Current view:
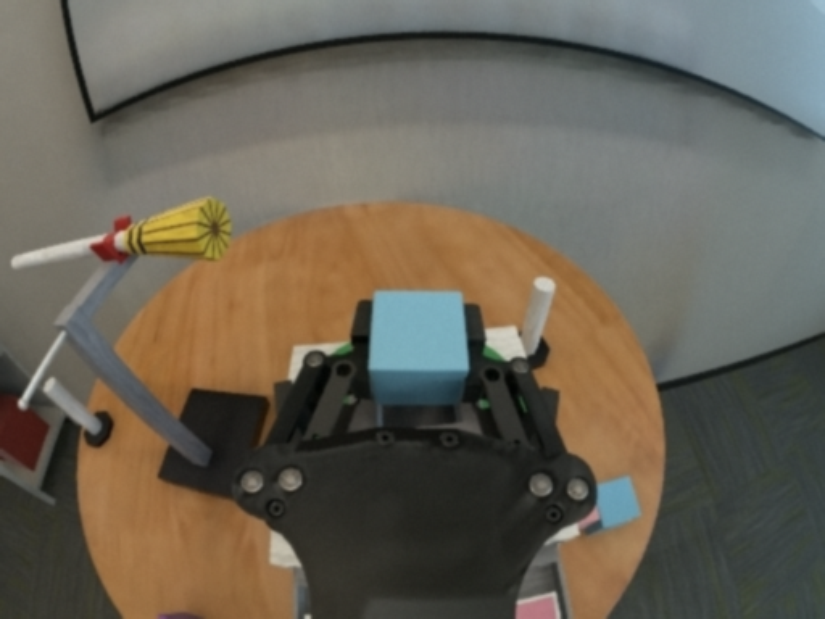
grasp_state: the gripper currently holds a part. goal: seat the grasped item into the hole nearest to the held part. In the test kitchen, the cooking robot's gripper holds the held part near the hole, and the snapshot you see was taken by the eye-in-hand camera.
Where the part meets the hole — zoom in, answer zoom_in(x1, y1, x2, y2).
zoom_in(300, 270, 480, 450)
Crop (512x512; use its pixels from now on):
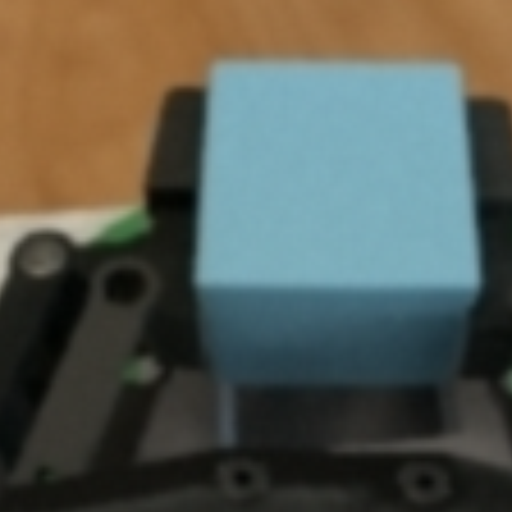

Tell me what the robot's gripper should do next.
Tilt the part's top 3.1 deg left and 9.7 deg away from the camera, pivoting on its bottom. Turn it 4.3 deg counterclockwise, as seen from its top. Move the part 6.4 mm toward the camera. Then push it straight in.

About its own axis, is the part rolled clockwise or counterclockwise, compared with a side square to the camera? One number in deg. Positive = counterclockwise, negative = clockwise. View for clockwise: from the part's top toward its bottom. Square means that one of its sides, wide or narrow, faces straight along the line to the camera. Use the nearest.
3.2

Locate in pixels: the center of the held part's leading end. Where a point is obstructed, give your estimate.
(330, 284)

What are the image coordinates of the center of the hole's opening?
(332, 346)

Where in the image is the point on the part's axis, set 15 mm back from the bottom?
(333, 230)

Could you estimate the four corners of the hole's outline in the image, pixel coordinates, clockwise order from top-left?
(217, 265), (429, 246), (462, 434), (221, 456)

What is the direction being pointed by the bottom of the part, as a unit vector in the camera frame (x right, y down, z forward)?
[-0.01, 0.58, 0.81]

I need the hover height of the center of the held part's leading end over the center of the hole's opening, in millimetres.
5.7

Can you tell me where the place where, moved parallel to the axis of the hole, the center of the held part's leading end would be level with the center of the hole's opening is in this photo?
(332, 307)
